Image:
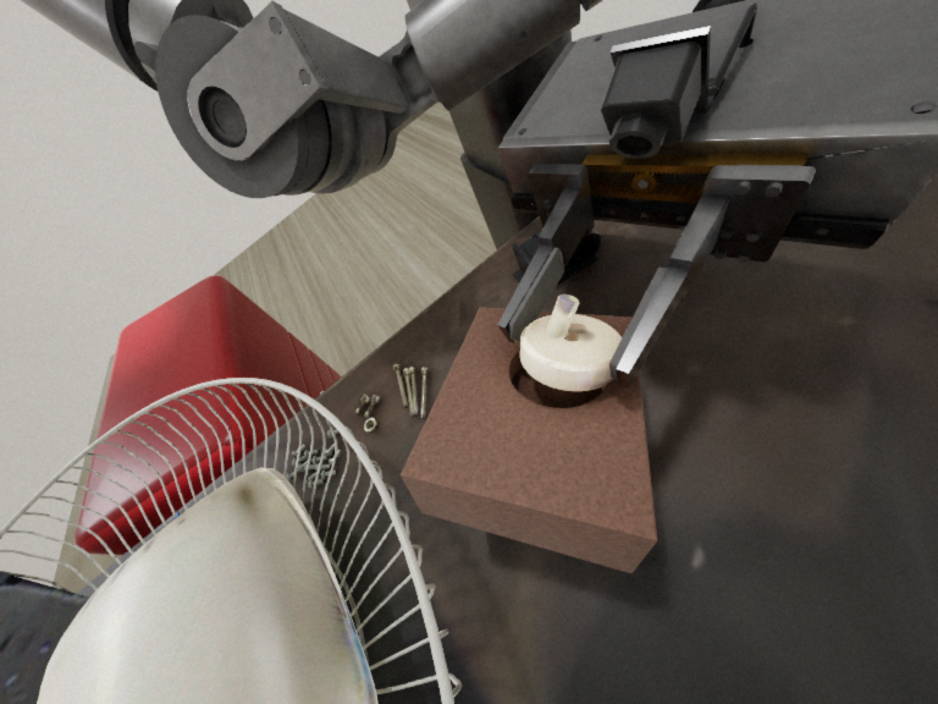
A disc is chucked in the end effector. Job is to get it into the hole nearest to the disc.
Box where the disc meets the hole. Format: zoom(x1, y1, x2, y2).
zoom(490, 250, 690, 450)
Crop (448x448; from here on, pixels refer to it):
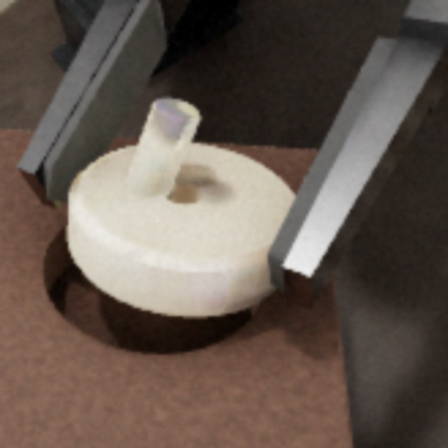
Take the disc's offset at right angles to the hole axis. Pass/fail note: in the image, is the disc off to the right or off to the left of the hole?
Off to the right
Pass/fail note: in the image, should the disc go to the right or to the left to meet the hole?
To the left
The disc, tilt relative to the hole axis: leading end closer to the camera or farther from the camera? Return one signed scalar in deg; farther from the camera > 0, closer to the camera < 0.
-6
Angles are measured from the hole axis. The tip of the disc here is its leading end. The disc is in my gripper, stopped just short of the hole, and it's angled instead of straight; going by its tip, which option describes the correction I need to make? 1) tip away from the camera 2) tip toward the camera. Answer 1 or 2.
1
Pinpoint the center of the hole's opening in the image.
(149, 268)
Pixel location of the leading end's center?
(174, 246)
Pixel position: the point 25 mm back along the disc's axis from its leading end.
(191, 131)
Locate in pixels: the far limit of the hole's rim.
(156, 200)
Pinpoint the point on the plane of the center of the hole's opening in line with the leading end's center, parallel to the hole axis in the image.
(172, 265)
